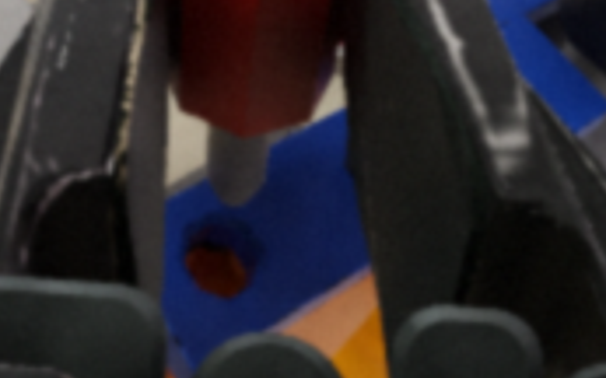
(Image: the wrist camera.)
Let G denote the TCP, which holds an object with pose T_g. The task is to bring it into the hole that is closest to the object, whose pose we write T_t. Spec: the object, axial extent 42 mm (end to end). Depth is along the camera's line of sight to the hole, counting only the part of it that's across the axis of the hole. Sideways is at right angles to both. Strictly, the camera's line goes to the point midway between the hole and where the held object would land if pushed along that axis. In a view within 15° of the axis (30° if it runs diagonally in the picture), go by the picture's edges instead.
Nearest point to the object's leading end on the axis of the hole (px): [231, 241]
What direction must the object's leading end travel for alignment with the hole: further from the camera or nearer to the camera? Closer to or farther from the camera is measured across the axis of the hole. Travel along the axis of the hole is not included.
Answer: Nearer
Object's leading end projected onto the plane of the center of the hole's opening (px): [224, 207]
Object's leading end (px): [233, 191]
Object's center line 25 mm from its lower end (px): [247, 45]
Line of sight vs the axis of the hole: 28°
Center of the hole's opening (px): [222, 256]
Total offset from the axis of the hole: 6 mm
